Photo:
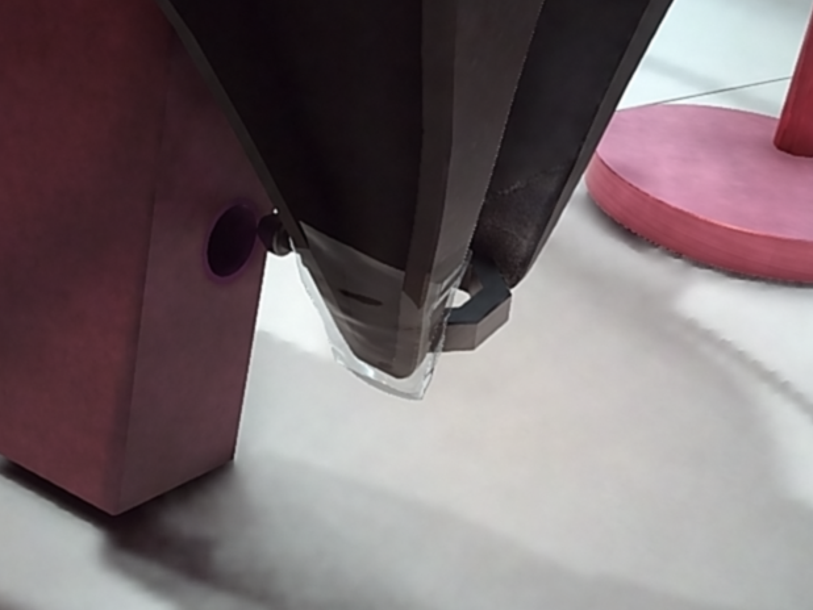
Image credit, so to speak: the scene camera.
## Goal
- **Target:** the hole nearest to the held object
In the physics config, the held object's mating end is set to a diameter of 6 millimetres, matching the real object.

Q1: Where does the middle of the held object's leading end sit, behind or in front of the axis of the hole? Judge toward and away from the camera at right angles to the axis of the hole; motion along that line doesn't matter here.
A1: Behind
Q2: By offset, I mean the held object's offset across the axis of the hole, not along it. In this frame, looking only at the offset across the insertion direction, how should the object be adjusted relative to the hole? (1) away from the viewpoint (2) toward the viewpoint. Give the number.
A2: 2
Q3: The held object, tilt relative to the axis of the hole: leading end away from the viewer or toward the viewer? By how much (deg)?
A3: 0.7° away
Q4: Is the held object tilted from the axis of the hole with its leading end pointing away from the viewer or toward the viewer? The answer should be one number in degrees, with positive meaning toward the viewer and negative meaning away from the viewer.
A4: -0.7
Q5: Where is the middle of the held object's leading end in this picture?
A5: [263, 225]
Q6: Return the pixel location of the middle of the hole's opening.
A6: [232, 241]
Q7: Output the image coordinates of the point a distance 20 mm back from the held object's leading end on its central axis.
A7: [384, 276]
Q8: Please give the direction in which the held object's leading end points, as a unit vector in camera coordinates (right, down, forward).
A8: [-0.86, -0.39, 0.33]
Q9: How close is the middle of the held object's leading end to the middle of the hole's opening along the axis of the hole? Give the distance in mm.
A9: 2 mm
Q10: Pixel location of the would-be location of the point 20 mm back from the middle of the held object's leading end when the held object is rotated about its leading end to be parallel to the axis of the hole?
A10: [385, 275]
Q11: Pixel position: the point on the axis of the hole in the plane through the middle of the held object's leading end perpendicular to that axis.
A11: [244, 245]
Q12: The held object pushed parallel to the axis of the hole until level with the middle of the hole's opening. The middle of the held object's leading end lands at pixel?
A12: [251, 221]
